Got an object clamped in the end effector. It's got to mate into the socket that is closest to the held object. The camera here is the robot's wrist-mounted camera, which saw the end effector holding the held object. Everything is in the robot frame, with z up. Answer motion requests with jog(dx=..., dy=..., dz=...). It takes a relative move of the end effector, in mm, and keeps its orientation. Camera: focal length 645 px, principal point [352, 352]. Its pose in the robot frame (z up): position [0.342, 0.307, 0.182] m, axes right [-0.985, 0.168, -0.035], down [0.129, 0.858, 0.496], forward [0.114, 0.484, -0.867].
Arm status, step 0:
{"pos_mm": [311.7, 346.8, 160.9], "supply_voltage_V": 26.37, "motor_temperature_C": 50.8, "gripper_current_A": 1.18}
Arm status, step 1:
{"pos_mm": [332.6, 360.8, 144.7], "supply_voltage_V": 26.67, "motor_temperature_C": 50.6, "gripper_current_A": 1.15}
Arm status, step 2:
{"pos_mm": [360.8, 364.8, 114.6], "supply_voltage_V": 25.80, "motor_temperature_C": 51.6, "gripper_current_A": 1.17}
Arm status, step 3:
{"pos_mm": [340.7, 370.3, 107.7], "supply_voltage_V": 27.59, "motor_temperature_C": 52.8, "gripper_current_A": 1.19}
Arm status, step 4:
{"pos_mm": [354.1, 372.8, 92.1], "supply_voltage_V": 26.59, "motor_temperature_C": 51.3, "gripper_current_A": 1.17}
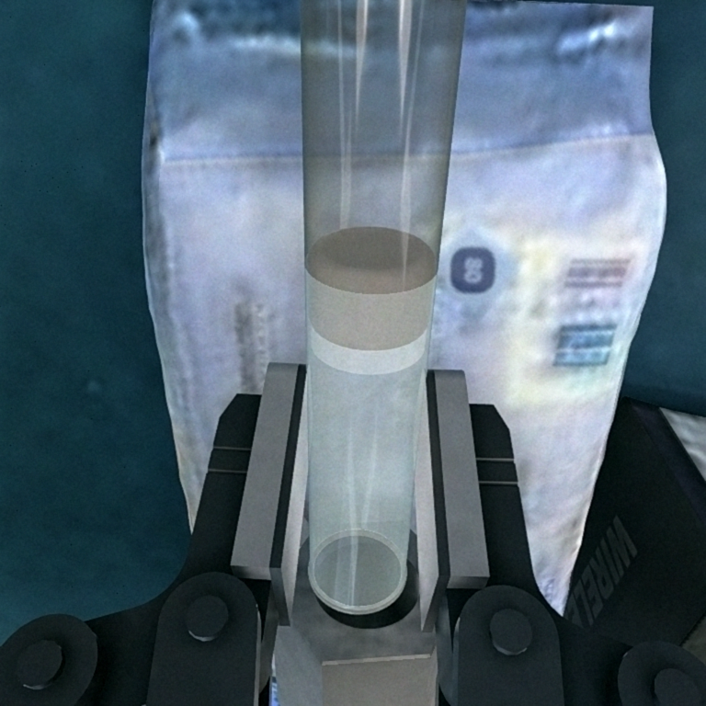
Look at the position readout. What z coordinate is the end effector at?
92.1

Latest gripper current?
1.17 A

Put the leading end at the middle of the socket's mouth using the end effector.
jog(dx=-1.4, dy=3.6, dz=0.1)
